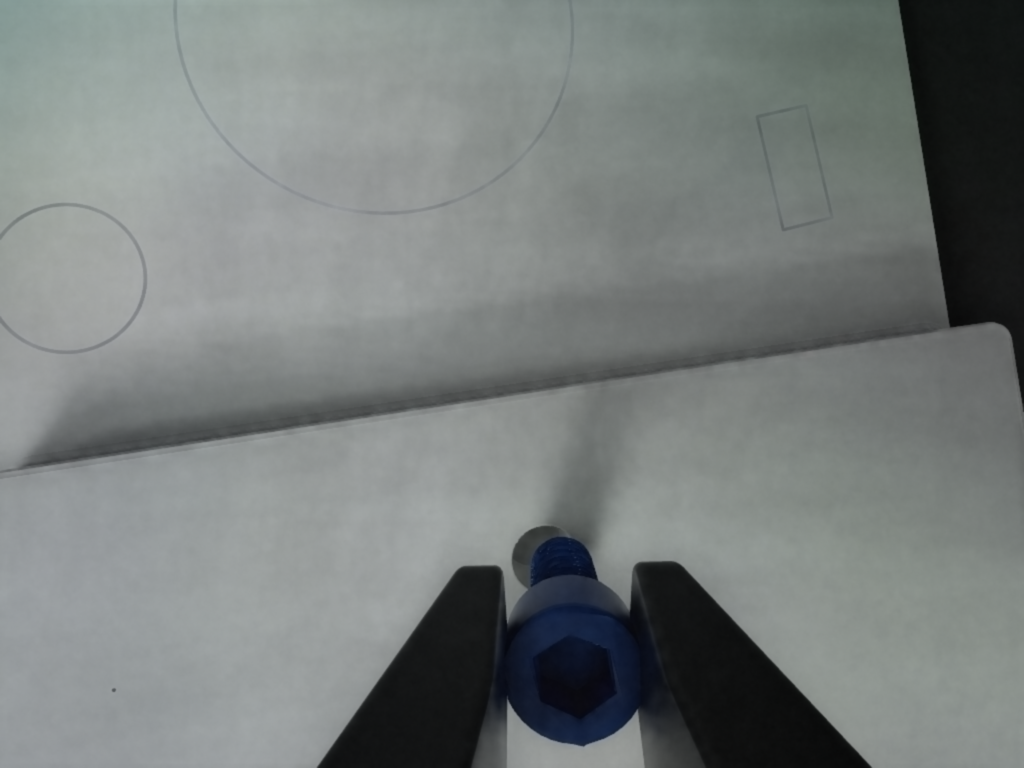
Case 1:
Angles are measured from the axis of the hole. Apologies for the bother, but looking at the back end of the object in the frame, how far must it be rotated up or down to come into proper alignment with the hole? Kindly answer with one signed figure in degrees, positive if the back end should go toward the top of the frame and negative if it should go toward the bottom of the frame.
+4°
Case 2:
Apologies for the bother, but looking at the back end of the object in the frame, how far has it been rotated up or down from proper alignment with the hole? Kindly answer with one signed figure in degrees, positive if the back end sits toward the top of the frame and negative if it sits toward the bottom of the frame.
-4°
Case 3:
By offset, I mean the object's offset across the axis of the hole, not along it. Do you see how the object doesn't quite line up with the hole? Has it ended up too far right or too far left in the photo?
It's ended up too far right.
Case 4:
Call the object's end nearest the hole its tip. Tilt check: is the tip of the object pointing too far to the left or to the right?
right
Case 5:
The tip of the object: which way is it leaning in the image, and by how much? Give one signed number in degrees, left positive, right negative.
-8°
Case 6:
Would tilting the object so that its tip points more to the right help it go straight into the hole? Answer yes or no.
no
